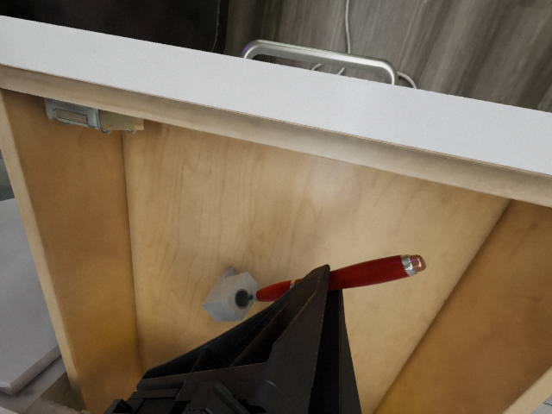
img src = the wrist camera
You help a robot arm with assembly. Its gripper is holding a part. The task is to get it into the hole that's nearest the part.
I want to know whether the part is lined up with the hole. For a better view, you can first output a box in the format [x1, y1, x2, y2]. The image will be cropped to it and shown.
[210, 240, 310, 340]
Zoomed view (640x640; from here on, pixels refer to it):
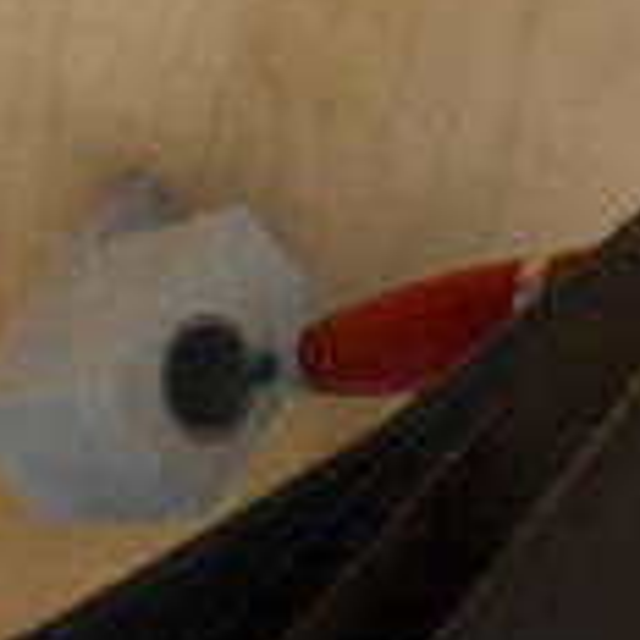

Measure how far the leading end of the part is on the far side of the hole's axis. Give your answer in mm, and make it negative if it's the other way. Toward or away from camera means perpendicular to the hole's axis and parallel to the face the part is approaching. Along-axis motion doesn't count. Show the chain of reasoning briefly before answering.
Leading end at (252, 370), hole at (208, 377)
Gap along the axis ≈ 3.9 mm
Pushed straight in, it lands at (234, 373)
Its miss has a component of 26.2 px to the far side
Scale that way ≈ 5.9 px/mm
Offset = 26.2 / 5.9 = 4.4 mm
Answer: 4.4

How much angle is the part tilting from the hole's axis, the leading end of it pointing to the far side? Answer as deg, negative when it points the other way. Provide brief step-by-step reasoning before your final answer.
If it were straight, the part would be seen about 39° from end-on
It's seen about 39° from end-on
Its rear end leans 39 - 39 = 0°
Answer: 0

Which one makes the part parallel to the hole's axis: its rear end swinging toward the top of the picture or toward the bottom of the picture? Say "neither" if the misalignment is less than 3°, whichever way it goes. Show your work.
Leading end at (252, 370)
30 mm back along its center line: (407, 339)
If it were straight, that would be at (407, 347)
The difference has a component of 7.2 px toward the top of the picture
At about 8.8 px/mm, that's 7.2 / 8.8 = 0.8 mm
Its rear end leans asin(0.8 / 30) = 2° that way, so its leading end points toward the bottom of the picture
Answer: neither

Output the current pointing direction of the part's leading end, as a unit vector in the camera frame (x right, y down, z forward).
[-0.71, 0.38, 0.59]

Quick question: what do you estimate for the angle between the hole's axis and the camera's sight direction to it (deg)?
37°
